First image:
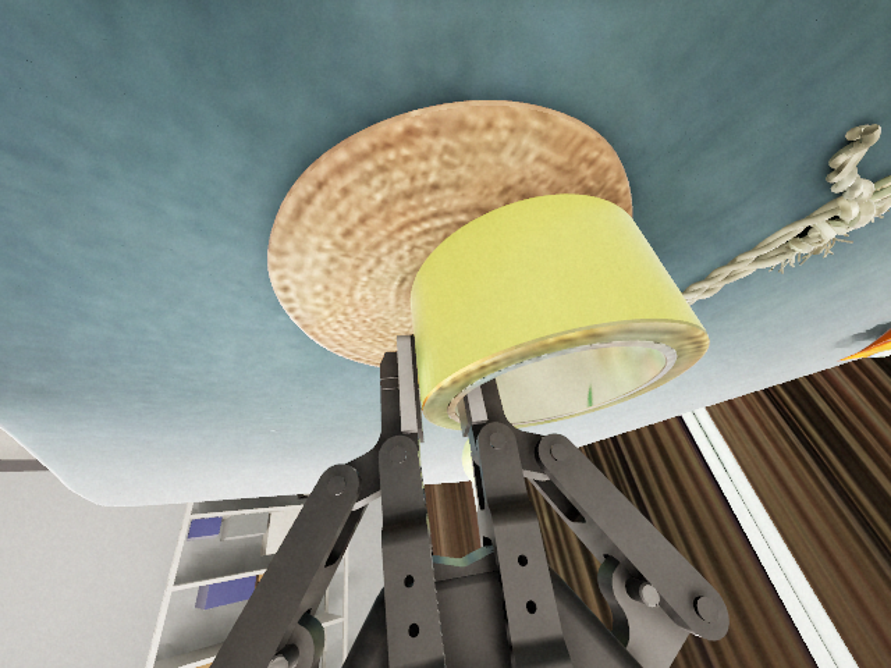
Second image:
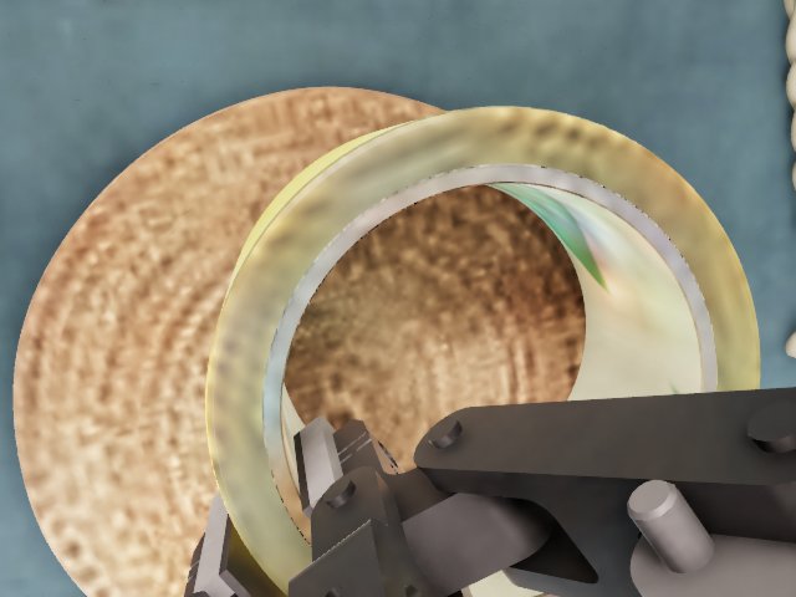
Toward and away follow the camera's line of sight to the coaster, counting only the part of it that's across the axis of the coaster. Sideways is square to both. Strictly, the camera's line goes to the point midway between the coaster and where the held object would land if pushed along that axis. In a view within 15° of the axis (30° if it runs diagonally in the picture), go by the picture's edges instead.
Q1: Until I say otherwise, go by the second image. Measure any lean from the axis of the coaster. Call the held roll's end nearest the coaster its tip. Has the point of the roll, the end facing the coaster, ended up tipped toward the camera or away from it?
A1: Toward the camera
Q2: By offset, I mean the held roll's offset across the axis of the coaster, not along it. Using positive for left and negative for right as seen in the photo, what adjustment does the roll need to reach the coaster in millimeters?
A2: +27 mm
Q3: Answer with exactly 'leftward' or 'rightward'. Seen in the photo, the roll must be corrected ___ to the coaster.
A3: leftward
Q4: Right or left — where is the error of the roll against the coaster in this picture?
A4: Right
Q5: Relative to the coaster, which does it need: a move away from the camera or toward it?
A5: away
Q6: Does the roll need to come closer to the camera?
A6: No.
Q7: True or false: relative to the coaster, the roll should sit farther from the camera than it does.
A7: True
